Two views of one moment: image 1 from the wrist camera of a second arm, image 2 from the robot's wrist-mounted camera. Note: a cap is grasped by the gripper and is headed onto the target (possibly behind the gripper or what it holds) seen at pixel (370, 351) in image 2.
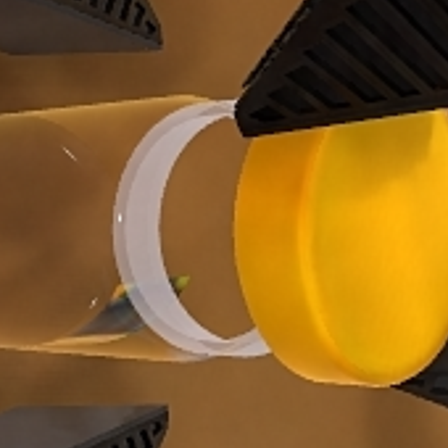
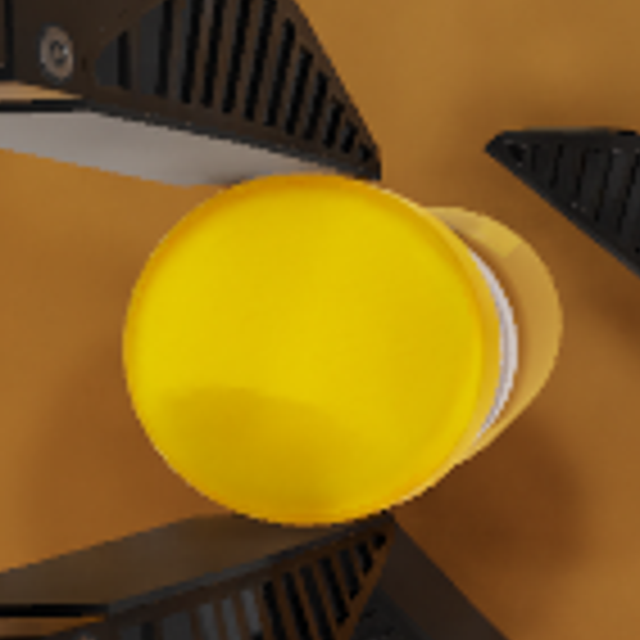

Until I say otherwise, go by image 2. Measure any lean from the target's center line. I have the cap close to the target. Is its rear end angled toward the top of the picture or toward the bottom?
Top
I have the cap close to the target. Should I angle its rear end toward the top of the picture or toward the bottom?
Bottom
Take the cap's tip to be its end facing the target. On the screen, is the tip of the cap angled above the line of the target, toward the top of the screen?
No
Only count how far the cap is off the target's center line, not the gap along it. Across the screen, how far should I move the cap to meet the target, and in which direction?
1.7 mm to the right
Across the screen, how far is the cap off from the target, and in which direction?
1.7 mm to the left
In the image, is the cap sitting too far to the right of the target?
No
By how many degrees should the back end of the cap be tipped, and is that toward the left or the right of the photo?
4.3°, toward the right.
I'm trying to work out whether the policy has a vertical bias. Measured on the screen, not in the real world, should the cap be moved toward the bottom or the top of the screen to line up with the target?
Bottom
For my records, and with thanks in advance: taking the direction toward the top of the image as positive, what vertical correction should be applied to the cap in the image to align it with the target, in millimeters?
-1.6 mm
